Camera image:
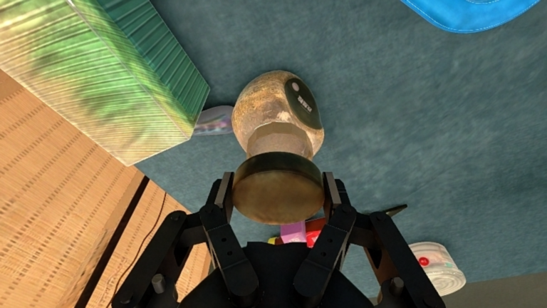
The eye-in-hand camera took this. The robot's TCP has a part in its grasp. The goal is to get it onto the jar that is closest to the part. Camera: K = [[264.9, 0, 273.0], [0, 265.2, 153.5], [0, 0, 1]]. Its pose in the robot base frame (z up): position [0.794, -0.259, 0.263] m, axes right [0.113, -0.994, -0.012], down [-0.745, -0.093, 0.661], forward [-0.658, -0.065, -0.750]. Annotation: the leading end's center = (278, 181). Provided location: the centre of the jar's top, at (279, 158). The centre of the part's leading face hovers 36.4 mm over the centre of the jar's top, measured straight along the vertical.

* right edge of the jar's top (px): (313, 158)
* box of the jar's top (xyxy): [246, 131, 312, 181]
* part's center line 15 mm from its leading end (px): (277, 198)
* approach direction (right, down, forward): [0.01, -0.66, 0.75]
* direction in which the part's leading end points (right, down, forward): [0.02, -0.71, 0.71]
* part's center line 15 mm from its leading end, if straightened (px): (278, 197)
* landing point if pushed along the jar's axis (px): (278, 150)
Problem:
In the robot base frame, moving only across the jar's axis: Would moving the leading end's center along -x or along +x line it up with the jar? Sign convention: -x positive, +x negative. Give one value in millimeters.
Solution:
9.4
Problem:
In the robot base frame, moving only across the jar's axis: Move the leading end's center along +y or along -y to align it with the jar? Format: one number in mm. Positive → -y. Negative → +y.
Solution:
2.4
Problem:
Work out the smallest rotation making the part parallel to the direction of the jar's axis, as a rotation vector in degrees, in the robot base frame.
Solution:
[0, 4, 0]
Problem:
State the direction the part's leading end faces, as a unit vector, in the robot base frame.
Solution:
[0.06, 0.00, -1.00]
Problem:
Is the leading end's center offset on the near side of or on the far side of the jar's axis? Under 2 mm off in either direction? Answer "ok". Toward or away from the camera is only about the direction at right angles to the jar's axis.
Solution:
near side
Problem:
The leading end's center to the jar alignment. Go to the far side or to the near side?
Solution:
far side
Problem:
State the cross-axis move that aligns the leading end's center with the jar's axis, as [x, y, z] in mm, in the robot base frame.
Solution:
[-9.4, -2.4, 0.0]
